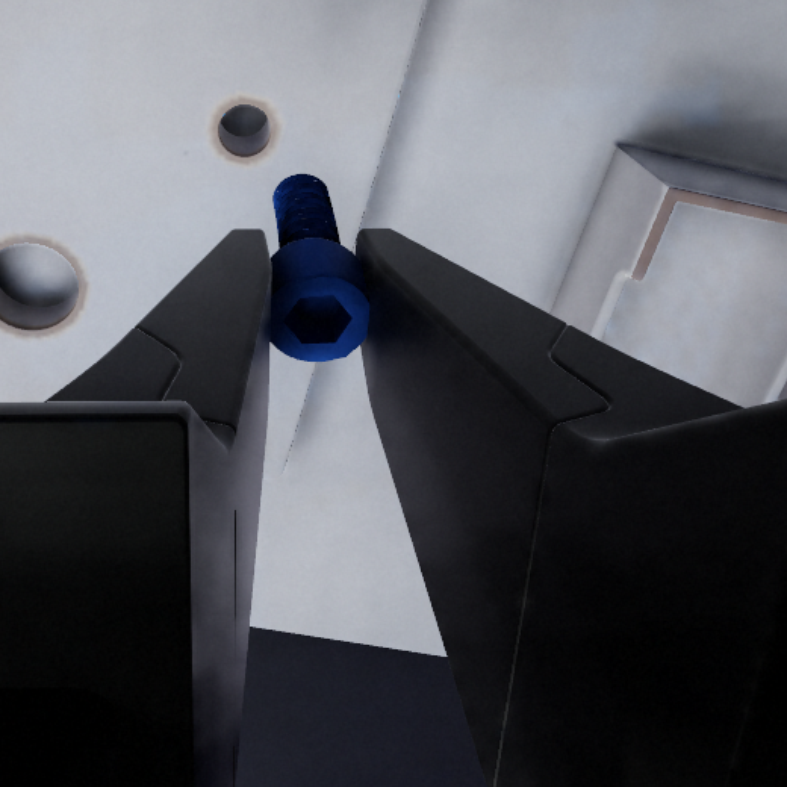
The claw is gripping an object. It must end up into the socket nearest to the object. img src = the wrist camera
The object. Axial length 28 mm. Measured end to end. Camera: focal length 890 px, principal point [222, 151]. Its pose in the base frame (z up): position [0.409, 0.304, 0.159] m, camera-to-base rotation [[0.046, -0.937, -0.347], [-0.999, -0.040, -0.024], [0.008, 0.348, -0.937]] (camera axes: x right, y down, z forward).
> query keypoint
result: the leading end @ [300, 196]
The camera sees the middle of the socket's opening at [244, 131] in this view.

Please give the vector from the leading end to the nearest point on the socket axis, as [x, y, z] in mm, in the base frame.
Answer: [0.0, 7.1, 0.0]
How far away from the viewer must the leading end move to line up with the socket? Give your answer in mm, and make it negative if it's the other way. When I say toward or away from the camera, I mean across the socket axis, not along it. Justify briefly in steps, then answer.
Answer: Leading end at [300, 196], socket at [244, 131]
Gap along the axis ≈ 27.4 mm
Pushed straight in, it lands at [286, 132]
Its miss has a component of 8.4 px away from the viewer
Scale that way ≈ 5.54 px/mm
Offset = 8.4 / 5.54 = 1.5 mm
Answer: -1.5
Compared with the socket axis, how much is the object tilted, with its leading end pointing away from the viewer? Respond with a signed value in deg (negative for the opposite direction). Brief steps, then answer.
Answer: Leading end at [300, 196]
20 mm back along its center line: [312, 278]
If it were straight, that would be at [315, 261]
The difference has a component of 16.4 px away from the viewer
At about 7.33 px/mm, that's 16.4 / 7.33 = 2.2 mm
Its rear end leans asin(2.2 / 20) = 6° that way, so its leading end points toward the viewer
Answer: -6
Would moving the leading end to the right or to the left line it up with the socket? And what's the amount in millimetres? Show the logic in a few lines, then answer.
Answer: Leading end at [300, 196], socket at [244, 131]
Gap along the axis ≈ 27.4 mm
Pushed straight in, it lands at [286, 132]
Its miss has a component of 40.9 px to the right
Scale that way ≈ 5.88 px/mm
Offset = 40.9 / 5.88 = 7.0 mm
Answer: Left, 7.0 mm
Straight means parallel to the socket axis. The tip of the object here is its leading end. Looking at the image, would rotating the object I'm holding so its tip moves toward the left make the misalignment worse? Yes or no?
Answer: No
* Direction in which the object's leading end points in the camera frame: [0.01, -0.45, 0.89]
